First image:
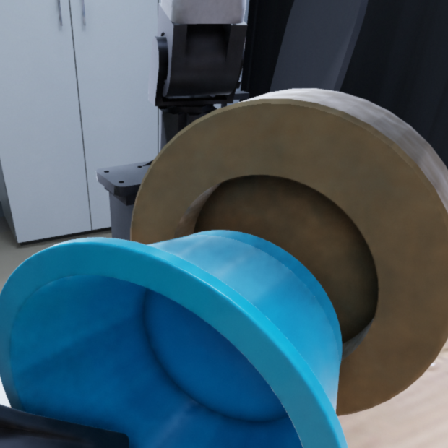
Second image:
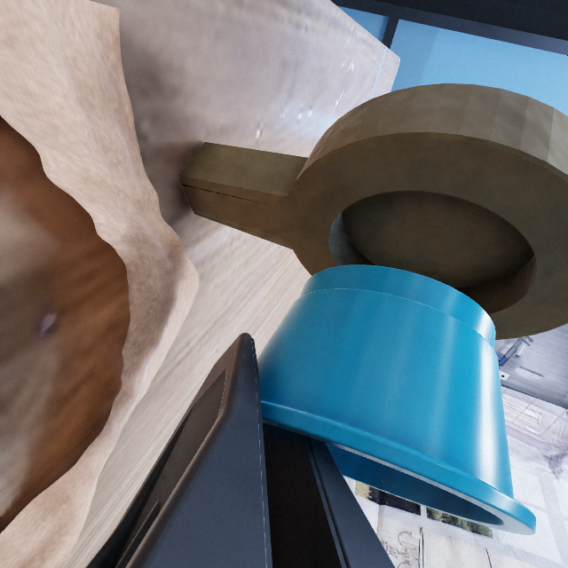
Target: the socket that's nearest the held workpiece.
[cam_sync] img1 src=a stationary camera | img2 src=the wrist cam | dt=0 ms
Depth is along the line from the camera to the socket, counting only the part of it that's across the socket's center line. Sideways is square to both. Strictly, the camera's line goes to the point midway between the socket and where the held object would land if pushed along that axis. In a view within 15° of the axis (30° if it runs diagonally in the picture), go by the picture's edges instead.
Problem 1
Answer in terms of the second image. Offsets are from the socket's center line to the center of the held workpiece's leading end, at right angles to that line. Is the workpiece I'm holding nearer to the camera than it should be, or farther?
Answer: It's farther than it should be.

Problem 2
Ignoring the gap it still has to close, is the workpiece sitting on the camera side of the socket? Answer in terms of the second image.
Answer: No

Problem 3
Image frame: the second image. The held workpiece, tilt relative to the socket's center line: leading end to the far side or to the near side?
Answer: near side

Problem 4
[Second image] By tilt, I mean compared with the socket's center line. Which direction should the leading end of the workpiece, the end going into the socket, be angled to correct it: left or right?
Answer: right

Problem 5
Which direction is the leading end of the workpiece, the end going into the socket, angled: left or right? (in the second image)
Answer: left
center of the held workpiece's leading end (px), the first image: (230, 334)
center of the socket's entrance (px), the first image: (260, 286)
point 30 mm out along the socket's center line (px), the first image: (209, 339)
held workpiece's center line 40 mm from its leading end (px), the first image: (142, 430)
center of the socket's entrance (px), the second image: (420, 264)
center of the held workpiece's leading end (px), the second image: (390, 318)
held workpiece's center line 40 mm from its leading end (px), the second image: (354, 458)
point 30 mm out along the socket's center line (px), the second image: (395, 348)
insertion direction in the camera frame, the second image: [0.40, -0.80, 0.45]
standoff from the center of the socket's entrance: 21.1 mm
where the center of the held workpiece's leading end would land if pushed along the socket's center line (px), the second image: (408, 263)
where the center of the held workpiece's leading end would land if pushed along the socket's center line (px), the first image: (263, 298)
